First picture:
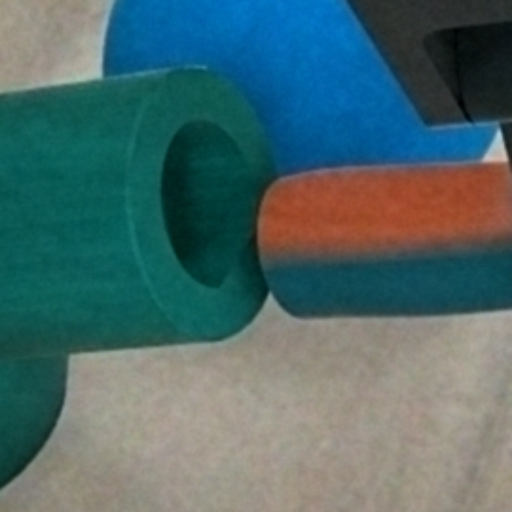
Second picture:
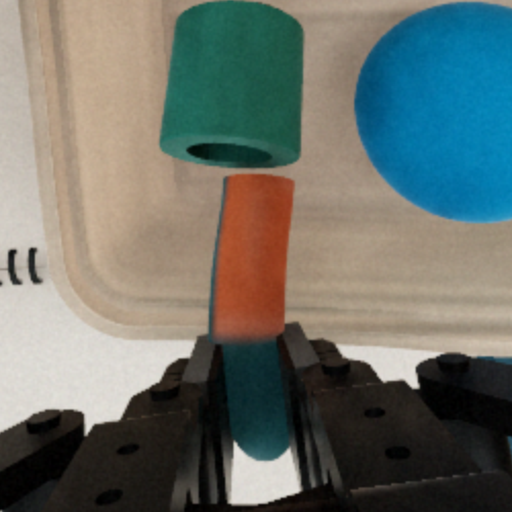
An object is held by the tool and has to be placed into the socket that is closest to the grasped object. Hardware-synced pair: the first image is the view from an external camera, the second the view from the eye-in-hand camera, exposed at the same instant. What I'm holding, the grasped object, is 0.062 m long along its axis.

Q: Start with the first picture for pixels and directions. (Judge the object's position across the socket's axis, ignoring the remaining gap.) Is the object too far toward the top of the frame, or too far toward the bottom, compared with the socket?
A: Too far toward the bottom
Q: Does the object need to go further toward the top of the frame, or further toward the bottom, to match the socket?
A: Further toward the top
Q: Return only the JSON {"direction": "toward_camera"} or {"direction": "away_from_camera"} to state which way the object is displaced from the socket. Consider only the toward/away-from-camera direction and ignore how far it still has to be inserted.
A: {"direction": "away_from_camera"}
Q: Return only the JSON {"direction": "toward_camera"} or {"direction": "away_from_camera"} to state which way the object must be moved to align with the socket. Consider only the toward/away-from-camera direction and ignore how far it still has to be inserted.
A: {"direction": "toward_camera"}
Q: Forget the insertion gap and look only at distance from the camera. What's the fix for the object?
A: Move it toward the camera.
